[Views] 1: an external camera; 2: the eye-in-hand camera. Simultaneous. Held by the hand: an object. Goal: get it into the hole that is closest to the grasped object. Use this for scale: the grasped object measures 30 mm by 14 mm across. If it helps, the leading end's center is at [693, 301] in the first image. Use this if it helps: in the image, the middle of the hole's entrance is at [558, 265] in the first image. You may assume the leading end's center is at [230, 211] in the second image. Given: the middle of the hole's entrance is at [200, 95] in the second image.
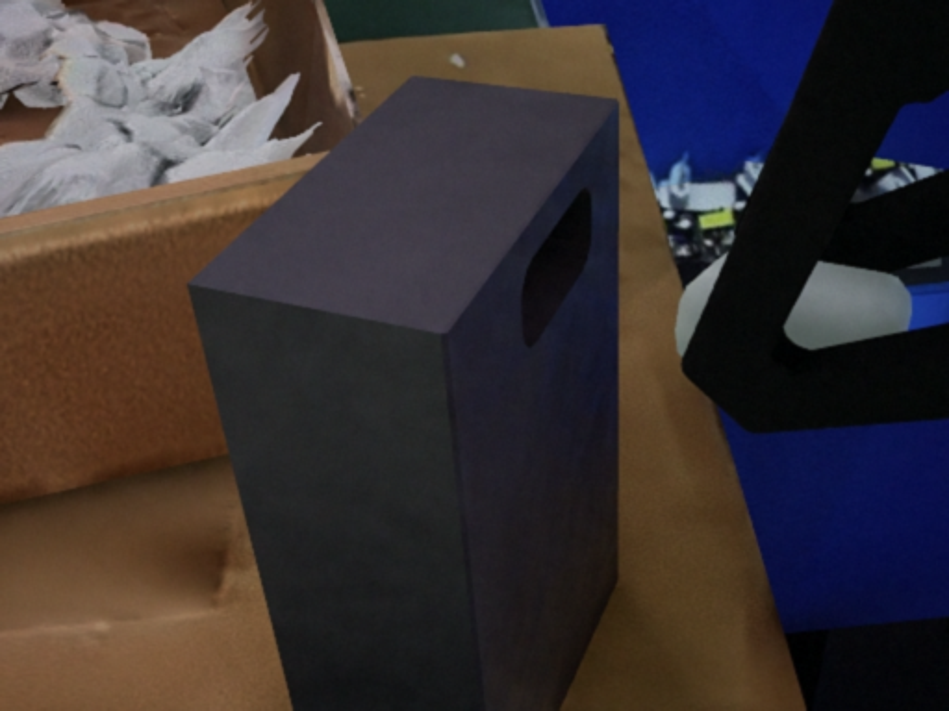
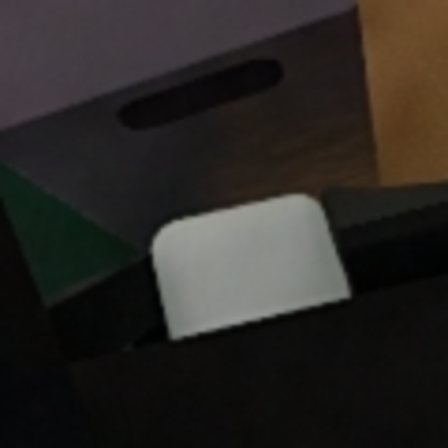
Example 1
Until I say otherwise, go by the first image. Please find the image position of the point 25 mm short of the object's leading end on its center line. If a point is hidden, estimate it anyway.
[867, 334]
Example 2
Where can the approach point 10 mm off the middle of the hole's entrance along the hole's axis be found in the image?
[621, 275]
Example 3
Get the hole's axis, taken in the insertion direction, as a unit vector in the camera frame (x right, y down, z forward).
[-0.92, -0.18, 0.36]
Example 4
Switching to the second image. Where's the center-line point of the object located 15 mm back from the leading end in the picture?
[256, 299]
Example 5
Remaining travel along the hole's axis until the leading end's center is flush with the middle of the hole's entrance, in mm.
21.4 mm
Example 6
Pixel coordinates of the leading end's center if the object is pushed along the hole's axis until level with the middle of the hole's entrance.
[198, 100]
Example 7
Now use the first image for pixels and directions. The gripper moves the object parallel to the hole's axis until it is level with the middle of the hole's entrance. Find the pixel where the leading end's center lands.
[557, 277]
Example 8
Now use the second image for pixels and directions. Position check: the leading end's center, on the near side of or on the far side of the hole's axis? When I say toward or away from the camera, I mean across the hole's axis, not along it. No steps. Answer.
far side
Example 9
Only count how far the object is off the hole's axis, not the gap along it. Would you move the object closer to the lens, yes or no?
Yes
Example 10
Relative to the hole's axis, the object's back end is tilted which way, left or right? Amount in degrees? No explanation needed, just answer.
0°
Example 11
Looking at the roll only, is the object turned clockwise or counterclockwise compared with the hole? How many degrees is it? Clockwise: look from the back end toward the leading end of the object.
clockwise, 20°
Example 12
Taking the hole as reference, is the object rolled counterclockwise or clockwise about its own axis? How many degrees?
clockwise, 20°
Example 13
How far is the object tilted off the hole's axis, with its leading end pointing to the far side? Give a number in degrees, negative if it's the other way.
-1
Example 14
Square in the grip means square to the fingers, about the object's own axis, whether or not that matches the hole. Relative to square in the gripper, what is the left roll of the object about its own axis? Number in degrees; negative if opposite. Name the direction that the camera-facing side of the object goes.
-21
